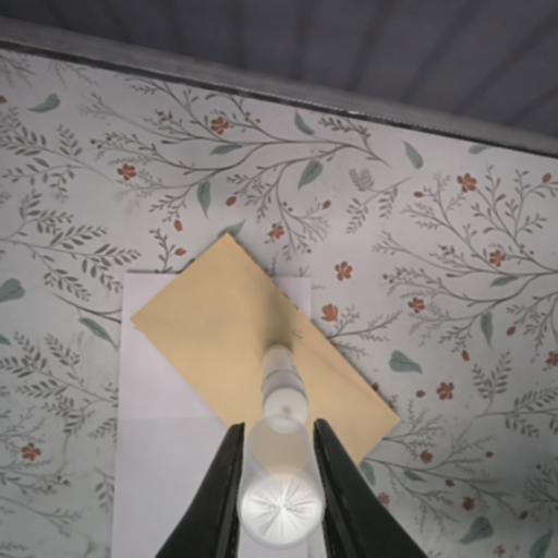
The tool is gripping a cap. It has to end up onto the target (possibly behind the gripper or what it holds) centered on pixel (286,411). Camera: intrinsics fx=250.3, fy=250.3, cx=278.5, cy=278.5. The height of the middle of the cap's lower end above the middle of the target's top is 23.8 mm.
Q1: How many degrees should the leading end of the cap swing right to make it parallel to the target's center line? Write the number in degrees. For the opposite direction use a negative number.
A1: -1
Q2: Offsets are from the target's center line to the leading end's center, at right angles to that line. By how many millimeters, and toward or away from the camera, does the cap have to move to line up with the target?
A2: 1.3 mm toward the camera.
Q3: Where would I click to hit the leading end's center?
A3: (278, 446)
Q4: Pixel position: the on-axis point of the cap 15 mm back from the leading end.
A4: (280, 478)
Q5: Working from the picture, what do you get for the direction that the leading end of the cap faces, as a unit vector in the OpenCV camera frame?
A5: [-0.04, -0.01, 1.00]
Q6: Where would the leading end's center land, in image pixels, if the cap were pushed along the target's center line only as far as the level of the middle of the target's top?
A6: (276, 415)
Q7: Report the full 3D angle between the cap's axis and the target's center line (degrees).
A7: 3°
